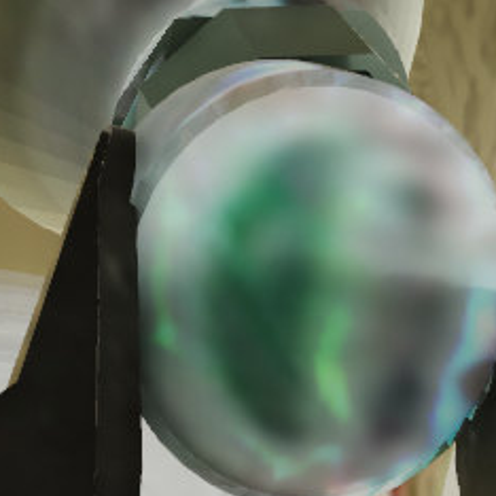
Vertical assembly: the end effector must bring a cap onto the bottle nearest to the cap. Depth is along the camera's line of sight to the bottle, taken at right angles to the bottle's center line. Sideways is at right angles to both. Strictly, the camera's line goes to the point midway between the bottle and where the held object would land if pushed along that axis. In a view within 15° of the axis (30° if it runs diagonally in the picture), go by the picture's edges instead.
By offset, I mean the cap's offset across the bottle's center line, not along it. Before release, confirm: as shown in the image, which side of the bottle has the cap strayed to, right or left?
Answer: Left
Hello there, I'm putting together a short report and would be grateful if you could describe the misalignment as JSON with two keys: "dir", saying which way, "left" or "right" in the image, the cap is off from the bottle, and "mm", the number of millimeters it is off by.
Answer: {"dir": "left", "mm": 5}
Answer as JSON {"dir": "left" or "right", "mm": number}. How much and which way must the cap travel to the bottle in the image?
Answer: {"dir": "right", "mm": 5}
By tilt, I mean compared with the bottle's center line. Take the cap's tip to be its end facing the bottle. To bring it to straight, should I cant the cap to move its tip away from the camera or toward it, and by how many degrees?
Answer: Tip toward the camera, 17.3°
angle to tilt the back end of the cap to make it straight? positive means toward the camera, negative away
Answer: -17.3°
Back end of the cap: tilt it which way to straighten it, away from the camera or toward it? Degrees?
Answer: Away from the camera, 17.3°
